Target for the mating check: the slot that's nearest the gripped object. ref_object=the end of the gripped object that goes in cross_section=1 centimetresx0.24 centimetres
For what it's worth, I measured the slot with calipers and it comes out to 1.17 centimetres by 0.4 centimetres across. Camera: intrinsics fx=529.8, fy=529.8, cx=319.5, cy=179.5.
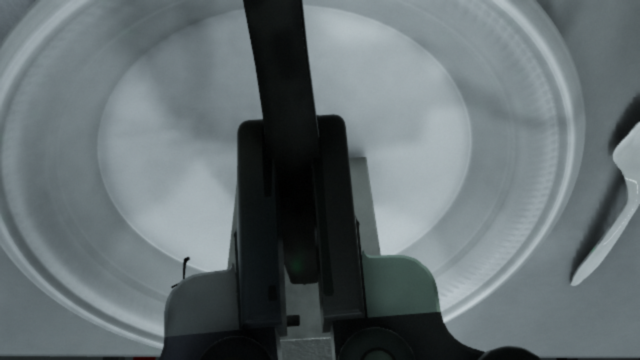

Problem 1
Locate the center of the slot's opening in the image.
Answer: [281, 321]
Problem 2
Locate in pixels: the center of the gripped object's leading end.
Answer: [304, 281]
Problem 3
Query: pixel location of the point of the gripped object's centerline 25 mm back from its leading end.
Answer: [299, 246]
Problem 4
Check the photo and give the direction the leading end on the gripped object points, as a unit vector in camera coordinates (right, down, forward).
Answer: [0.02, 0.51, 0.86]
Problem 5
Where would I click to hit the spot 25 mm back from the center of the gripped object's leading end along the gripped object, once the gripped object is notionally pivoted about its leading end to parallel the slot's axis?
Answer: [297, 223]
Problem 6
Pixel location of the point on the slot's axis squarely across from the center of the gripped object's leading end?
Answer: [274, 285]
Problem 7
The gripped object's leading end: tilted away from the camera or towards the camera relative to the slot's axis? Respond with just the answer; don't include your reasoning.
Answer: Away
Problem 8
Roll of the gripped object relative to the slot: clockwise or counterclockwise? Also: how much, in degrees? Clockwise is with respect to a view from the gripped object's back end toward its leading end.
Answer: 1° clockwise
